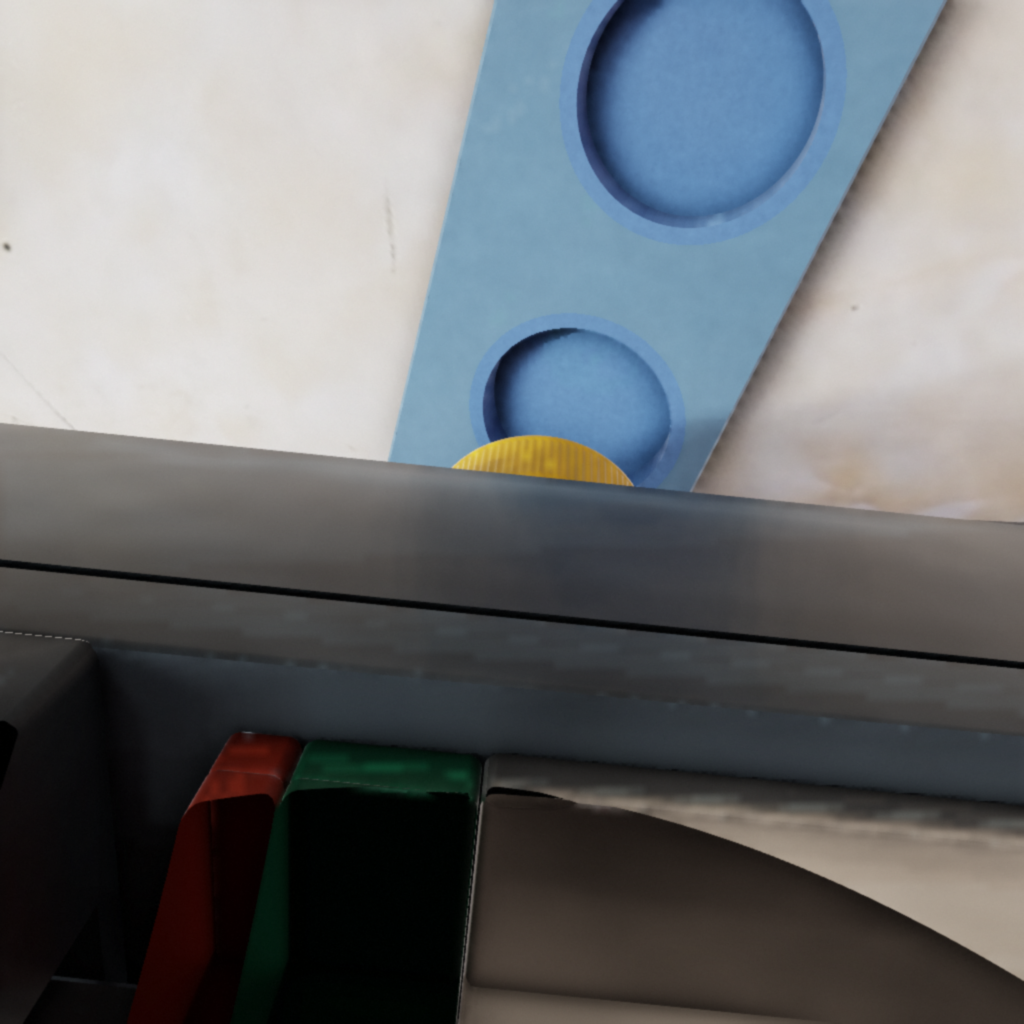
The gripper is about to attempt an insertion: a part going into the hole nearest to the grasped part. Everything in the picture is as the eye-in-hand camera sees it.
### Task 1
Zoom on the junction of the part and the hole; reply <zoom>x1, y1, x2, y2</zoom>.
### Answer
<zoom>360, 230, 820, 690</zoom>
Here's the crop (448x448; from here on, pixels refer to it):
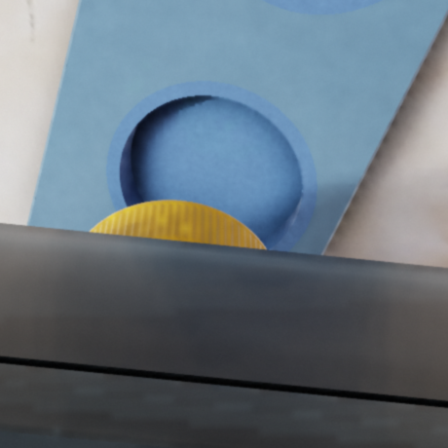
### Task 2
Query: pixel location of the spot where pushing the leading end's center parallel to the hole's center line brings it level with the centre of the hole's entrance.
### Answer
(214, 196)
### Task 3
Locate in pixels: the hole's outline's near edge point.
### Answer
(244, 104)
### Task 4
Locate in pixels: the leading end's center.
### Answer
(172, 295)
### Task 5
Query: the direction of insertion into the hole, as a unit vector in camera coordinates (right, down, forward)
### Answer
[0.26, -0.53, 0.81]
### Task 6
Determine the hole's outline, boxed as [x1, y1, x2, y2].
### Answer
[119, 96, 301, 264]
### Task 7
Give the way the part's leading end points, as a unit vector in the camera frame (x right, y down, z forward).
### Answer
[0.08, -0.52, 0.85]
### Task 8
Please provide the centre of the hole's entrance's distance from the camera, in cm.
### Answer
13.7 cm
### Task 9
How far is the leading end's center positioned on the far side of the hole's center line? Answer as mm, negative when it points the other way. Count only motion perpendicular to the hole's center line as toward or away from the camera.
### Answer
2
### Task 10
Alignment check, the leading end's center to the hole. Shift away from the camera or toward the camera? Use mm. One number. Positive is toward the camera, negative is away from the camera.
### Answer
2
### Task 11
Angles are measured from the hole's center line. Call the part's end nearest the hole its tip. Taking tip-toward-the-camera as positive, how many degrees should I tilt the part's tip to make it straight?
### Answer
5 degrees
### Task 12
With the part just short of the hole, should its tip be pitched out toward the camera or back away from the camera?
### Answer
Out toward the camera
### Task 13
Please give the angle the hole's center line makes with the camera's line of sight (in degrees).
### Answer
29
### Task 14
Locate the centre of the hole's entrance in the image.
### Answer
(208, 185)
